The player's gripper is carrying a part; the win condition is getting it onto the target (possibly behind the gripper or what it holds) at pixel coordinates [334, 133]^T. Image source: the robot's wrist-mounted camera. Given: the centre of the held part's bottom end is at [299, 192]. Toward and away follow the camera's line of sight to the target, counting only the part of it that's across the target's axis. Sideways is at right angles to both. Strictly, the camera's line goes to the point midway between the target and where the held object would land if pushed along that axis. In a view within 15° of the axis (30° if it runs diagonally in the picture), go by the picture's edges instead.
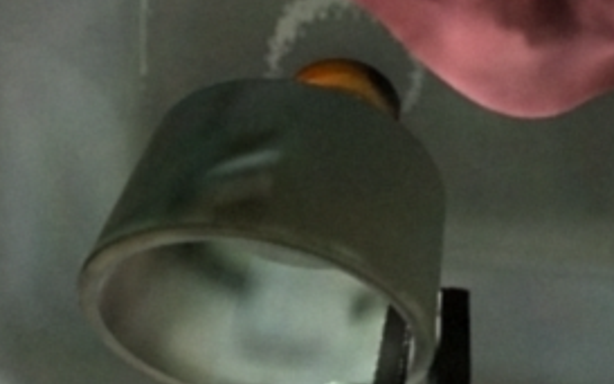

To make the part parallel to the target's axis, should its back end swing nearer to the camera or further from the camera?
Nearer
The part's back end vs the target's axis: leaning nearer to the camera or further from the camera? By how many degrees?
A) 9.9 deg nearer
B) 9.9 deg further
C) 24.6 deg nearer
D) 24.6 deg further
D
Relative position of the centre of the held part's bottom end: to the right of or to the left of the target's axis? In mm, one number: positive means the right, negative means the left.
-4.4
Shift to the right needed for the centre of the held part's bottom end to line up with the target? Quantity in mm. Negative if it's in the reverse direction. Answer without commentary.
4.4
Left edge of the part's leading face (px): [145, 150]
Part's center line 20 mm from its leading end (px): [283, 250]
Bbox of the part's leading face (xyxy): [150, 75, 446, 278]
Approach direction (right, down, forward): [-0.02, -0.35, 0.94]
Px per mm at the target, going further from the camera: 2.6
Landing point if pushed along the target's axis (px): [323, 128]
